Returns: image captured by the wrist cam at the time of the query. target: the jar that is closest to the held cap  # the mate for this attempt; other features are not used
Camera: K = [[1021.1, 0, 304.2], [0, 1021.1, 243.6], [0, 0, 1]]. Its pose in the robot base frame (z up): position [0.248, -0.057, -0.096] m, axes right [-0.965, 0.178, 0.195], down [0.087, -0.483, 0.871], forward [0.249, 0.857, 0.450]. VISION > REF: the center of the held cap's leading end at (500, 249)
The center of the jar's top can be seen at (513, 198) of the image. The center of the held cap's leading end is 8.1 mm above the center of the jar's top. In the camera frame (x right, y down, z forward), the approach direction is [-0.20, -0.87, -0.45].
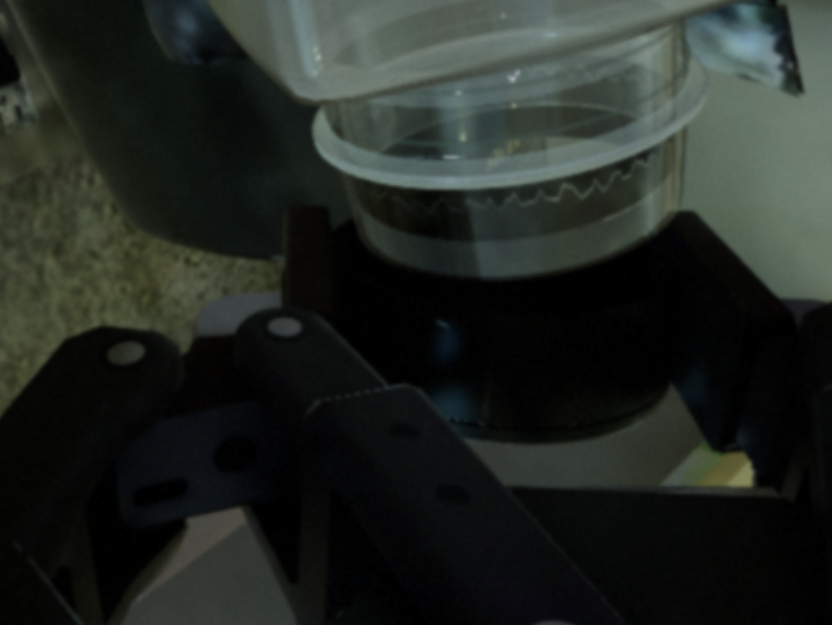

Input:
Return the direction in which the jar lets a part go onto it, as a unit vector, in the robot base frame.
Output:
[0.00, 0.00, -1.00]

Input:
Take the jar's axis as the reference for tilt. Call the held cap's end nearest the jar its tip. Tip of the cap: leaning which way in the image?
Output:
Right

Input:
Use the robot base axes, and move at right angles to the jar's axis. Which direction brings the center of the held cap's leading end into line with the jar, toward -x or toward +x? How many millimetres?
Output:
-x, 3 mm

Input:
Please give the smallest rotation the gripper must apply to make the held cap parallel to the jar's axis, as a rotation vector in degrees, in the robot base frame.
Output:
[-11, -11, 0]

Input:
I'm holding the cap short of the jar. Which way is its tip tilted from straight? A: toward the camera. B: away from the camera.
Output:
B

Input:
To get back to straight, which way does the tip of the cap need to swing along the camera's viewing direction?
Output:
Toward the camera

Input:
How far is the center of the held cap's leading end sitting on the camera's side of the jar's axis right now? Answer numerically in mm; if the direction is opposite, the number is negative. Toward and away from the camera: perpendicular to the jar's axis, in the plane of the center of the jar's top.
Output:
1
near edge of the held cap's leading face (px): (514, 317)
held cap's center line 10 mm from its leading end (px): (495, 309)
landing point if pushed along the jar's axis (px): (494, 203)
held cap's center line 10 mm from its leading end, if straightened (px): (507, 303)
